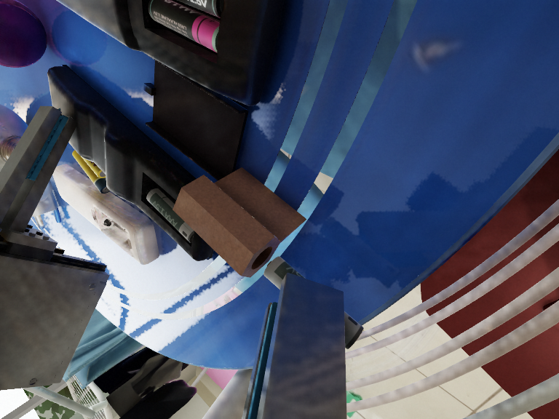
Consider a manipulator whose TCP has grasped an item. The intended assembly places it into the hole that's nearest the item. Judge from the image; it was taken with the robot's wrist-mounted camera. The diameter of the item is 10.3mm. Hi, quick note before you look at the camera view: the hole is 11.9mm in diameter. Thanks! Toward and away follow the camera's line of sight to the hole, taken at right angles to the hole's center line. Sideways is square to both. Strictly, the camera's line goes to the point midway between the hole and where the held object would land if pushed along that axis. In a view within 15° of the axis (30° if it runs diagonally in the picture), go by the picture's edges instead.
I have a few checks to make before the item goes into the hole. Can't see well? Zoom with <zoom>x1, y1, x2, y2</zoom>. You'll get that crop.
<zoom>190, 200, 290, 300</zoom>
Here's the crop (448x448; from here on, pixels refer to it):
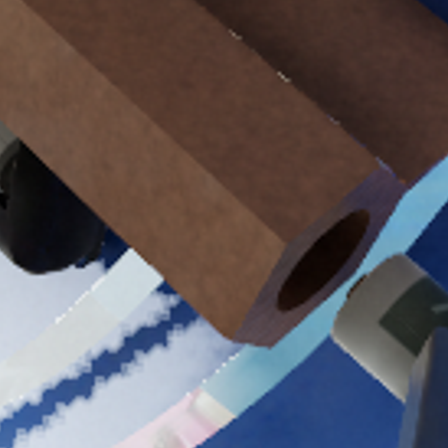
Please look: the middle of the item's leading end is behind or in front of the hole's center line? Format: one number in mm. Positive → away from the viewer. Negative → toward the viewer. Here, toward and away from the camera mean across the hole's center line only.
7
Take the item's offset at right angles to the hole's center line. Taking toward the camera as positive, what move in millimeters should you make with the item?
7 mm
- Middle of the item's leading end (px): (357, 286)
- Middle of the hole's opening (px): (324, 260)
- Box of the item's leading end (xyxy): [319, 243, 392, 328]
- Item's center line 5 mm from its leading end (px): (396, 320)
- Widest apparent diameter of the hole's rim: 134 px
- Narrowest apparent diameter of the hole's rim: 37 px
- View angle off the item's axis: 77°
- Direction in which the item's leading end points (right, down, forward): [-0.75, -0.59, 0.31]
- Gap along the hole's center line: 2 mm
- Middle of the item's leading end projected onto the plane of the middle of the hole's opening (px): (342, 272)
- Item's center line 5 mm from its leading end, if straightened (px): (395, 321)
